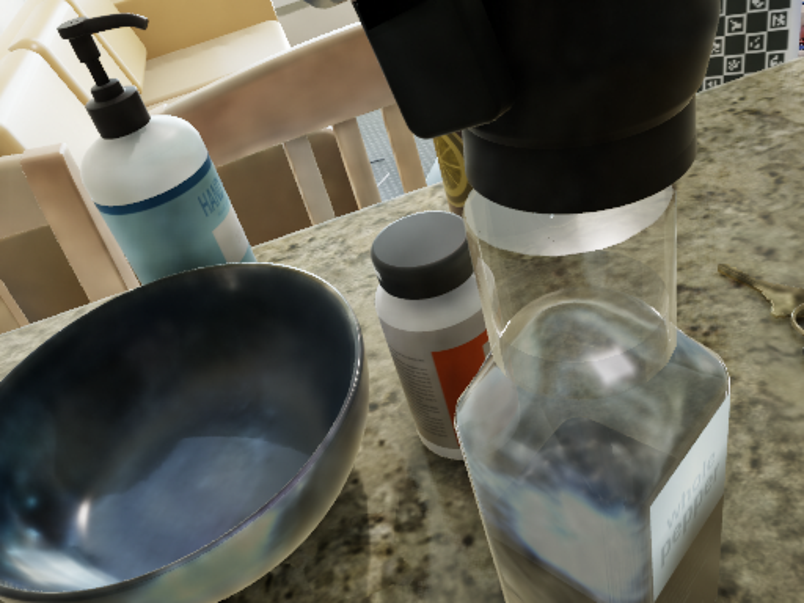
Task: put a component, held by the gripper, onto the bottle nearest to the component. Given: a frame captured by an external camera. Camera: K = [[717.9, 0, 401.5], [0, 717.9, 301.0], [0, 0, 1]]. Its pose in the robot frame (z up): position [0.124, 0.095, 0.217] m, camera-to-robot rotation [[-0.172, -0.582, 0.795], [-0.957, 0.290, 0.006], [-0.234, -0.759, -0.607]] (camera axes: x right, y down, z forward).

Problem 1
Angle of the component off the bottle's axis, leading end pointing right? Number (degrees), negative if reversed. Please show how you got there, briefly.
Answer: Leading end at x=576, y=153
30 mm back along its center line: x=567, y=10
If it were straight, that would be at x=562, y=12
The difference has a component of 5.7 px right
At about 5.55 px/mm, that's 5.7 / 5.55 = 1.0 mm
Its top leans asin(1.0 / 30) = 2° that way, so its leading end points left
=> -2
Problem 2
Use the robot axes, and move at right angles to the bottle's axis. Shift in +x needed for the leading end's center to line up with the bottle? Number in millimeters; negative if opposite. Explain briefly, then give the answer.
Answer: Move right ≈ -3.3 mm, along [-0.30, -0.95, 0.00]
Move away from the camera ≈ -7.5 mm, along [0.95, -0.30, 0.00]
x: -3.3 × -0.3 + -7.5 × 0.95 = -6.1 mm
=> -6.1
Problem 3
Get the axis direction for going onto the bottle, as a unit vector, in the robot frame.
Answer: [0.00, 0.00, -1.00]
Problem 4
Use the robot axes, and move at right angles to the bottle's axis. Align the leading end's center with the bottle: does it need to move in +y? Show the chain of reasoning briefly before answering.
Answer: Move right ≈ -3.3 mm, along [-0.30, -0.95, 0.00]
Move away from the camera ≈ -7.5 mm, along [0.95, -0.30, 0.00]
y: -3.3 × -0.95 + -7.5 × -0.3 = 5.4 mm
=> Yes
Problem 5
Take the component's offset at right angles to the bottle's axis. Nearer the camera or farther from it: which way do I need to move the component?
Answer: Nearer the camera.
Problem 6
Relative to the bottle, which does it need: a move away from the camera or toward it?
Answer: toward
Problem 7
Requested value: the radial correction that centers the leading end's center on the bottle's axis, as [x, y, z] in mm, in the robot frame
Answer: [-6.2, 5.4, 0.0]
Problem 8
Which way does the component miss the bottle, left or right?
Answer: right
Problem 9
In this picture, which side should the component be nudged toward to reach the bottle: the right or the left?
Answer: It should be nudged toward the left.
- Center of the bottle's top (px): x=564, y=194
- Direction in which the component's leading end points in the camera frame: [0.20, 0.77, 0.61]
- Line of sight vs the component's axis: 62°
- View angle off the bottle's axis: 58°
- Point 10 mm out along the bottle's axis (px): x=559, y=152
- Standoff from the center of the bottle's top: 4.9 mm
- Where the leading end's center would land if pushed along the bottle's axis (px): x=578, y=173
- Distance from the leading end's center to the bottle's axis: 8.2 mm
